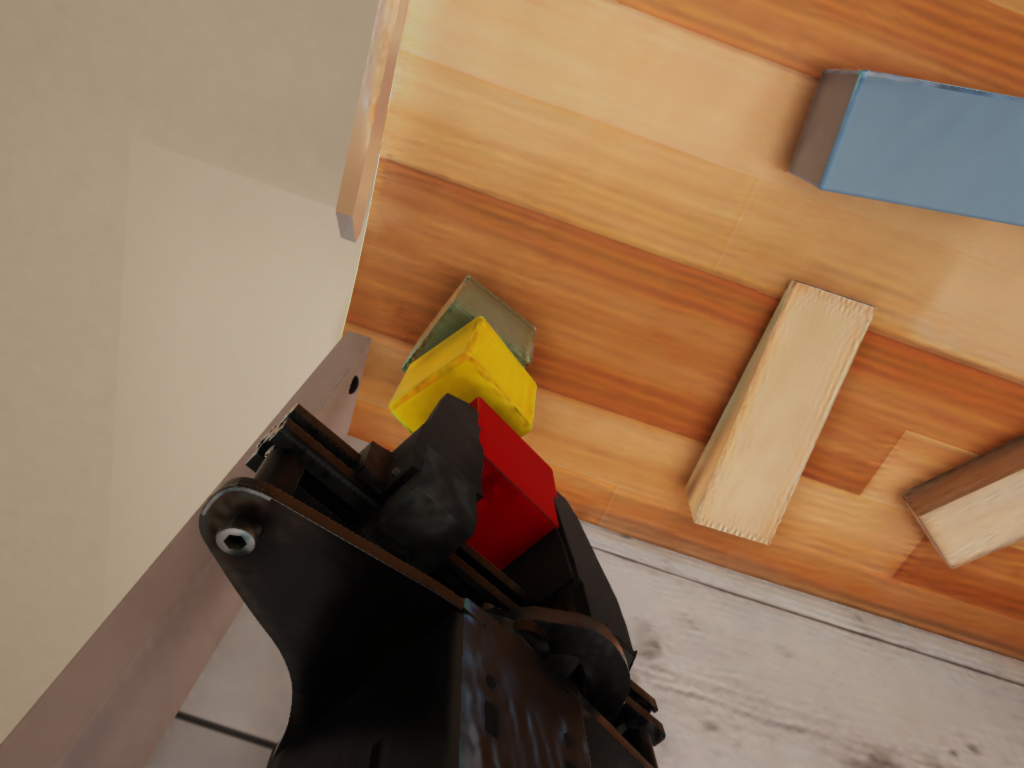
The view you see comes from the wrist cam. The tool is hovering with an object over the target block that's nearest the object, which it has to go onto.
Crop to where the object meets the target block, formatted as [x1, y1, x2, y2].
[340, 200, 700, 560]
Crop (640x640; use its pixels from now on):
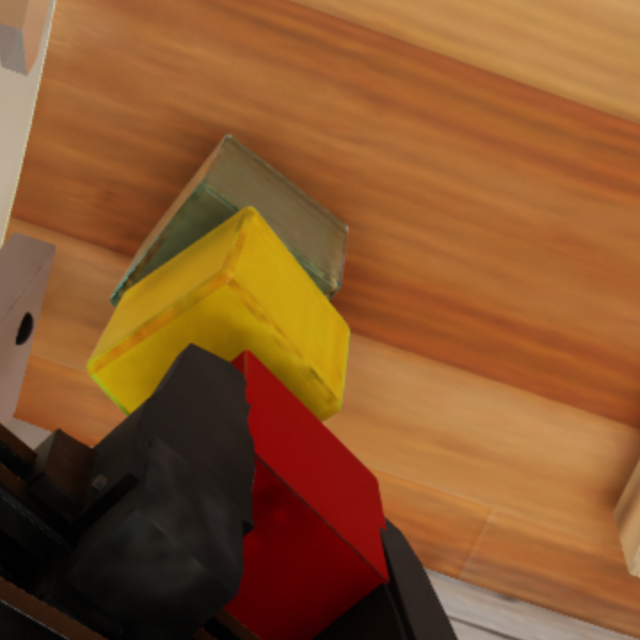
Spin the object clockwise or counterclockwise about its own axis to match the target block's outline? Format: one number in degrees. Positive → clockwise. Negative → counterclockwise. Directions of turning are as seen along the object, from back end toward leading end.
5
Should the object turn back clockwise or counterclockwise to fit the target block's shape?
clockwise
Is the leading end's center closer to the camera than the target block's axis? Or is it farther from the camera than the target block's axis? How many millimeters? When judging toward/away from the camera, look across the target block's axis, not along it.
farther, 7 mm
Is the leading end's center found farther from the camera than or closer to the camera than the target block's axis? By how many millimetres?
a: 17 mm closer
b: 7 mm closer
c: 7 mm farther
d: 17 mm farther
c
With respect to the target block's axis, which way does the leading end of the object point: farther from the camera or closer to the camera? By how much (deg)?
farther, 5°
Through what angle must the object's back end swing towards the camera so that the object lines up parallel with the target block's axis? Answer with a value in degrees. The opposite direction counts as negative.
-5
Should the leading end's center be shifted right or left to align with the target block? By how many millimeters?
left, 8 mm
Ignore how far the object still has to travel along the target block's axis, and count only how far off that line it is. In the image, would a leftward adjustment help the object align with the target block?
Yes
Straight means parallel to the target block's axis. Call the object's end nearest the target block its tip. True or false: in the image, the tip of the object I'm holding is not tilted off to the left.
False
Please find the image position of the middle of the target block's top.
[212, 391]
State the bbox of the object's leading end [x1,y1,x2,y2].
[106, 345, 378, 583]
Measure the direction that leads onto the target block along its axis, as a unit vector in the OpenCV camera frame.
[0.08, -0.44, 0.90]
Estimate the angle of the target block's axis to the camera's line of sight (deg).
31°
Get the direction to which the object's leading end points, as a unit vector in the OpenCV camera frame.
[-0.03, -0.38, 0.92]
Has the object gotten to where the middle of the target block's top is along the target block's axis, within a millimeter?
no
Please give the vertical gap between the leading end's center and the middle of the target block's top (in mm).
8 mm
